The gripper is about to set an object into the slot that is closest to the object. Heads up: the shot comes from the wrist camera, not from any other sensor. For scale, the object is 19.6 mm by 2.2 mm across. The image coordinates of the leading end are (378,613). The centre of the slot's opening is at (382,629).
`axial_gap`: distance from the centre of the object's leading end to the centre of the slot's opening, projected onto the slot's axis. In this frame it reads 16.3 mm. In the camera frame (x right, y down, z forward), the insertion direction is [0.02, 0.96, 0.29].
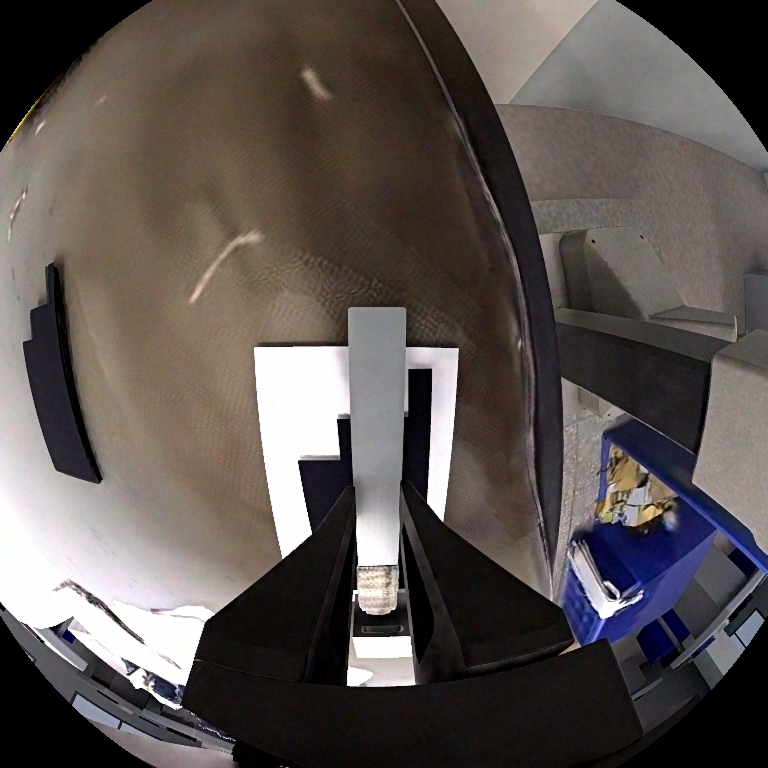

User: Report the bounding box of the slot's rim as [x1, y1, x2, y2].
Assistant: [363, 625, 401, 632]
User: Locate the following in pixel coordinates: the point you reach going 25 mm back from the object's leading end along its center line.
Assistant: (378,588)
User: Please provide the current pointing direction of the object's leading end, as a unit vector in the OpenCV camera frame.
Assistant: [-0.01, 0.96, 0.29]
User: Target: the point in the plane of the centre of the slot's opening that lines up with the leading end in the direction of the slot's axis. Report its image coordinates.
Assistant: (379,626)
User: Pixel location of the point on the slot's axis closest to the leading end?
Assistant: (381,615)
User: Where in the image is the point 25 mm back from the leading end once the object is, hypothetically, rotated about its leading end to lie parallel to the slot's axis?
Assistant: (376,588)
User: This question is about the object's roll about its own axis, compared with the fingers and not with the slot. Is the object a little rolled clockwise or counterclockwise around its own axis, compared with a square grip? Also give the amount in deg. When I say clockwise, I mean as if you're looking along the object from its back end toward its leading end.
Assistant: 1 degree counterclockwise
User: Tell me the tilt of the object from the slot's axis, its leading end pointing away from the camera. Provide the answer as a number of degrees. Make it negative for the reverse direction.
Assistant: 0
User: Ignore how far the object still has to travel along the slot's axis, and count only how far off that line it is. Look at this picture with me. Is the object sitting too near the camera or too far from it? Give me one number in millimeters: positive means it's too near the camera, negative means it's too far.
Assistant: -2 mm
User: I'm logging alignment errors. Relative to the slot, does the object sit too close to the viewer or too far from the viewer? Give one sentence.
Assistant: It sits too far from the viewer.
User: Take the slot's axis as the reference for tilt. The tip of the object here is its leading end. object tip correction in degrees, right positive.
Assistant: 2
